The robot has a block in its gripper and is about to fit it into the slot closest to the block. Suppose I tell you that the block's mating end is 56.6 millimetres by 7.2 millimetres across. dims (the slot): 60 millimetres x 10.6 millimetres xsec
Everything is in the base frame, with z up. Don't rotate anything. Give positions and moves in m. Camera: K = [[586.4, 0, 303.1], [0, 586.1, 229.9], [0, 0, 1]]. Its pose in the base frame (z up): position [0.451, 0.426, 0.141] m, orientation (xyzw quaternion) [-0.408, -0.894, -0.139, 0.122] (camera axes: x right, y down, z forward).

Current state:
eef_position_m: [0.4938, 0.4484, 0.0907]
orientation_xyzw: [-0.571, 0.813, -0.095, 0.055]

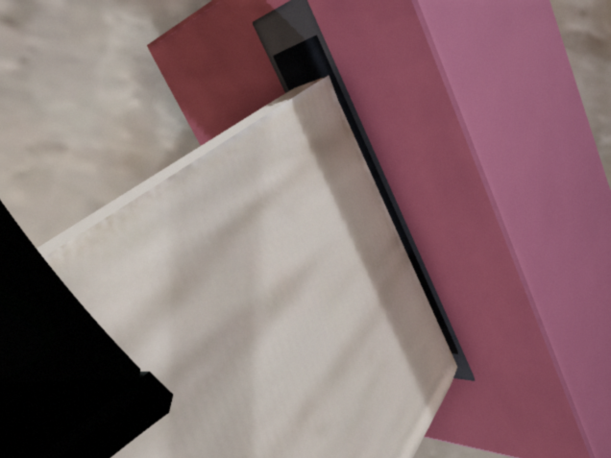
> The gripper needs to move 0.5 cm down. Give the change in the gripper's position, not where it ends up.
[0.0000, 0.0000, -0.0050]
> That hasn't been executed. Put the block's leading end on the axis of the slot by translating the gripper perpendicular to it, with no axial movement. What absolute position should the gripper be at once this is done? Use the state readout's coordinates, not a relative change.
[0.4935, 0.4447, 0.0885]
